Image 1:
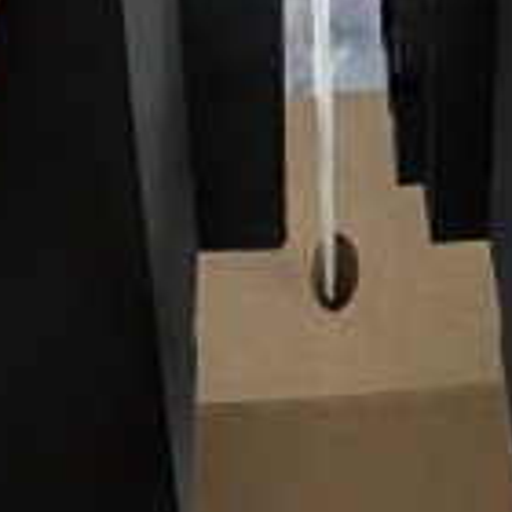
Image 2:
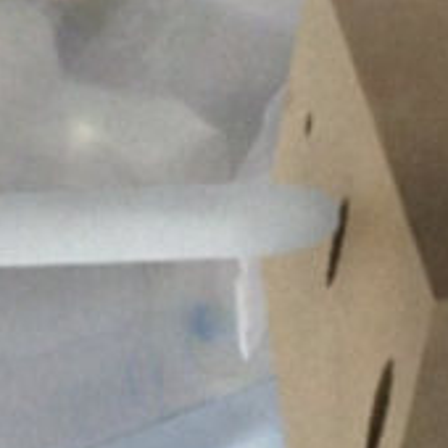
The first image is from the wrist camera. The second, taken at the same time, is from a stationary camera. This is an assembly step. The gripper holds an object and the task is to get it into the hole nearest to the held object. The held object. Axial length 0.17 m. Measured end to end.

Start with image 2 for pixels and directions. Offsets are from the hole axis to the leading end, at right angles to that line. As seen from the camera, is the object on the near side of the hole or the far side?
near
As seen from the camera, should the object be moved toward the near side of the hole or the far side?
far
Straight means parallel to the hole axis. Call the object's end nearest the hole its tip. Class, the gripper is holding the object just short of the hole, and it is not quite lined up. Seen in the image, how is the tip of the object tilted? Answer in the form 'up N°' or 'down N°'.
up 5°
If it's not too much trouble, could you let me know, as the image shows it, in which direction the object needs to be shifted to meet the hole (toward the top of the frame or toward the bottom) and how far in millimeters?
Toward the bottom of the frame, 2.2 mm
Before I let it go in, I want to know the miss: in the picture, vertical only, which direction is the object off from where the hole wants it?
Up
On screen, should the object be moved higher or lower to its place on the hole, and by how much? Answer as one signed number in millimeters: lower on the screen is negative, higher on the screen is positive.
-2.2 mm
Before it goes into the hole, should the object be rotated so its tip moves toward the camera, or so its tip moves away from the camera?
It should be rotated so its tip moves away from the camera.
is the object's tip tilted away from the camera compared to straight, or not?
no
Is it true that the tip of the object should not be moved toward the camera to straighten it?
Yes
